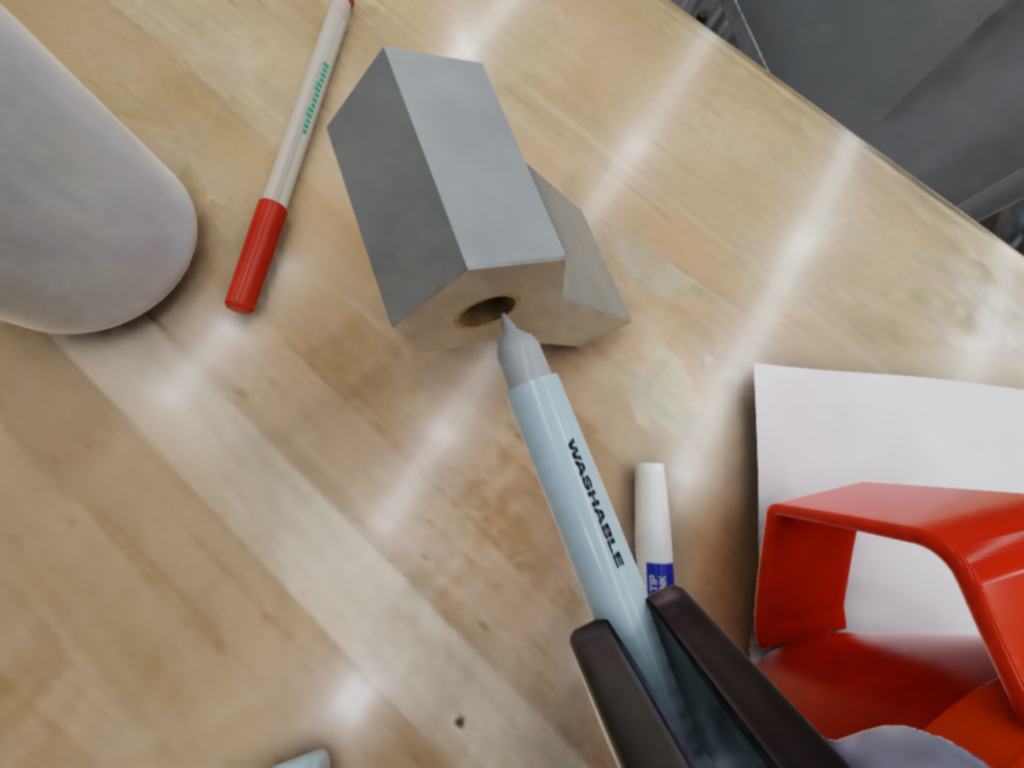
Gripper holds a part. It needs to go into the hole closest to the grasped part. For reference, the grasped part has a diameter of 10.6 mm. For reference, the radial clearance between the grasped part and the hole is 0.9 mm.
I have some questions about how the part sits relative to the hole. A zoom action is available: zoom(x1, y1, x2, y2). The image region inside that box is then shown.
zoom(380, 230, 670, 520)
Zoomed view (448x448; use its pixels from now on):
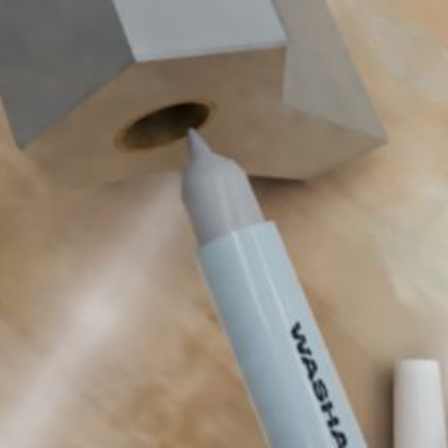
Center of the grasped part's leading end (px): [190, 129]
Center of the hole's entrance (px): [165, 127]
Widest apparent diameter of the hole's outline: 93 px
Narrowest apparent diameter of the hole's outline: 35 px
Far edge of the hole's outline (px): [172, 142]
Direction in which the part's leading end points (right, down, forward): [-0.36, -0.92, 0.15]
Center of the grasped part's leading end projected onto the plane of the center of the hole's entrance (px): [181, 108]
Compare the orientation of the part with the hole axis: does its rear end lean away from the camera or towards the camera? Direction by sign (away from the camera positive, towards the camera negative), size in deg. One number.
2
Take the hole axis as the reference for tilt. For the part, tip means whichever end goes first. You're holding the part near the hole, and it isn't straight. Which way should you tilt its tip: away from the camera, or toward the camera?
away
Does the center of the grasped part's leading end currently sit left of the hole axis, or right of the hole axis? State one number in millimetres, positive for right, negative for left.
3
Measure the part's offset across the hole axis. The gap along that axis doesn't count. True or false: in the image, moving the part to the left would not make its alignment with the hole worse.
True
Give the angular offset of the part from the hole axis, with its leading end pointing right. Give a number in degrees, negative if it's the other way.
0
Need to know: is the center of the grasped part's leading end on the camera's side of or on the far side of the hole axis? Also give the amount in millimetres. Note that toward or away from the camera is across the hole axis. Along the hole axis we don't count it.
Camera's side, 4 mm
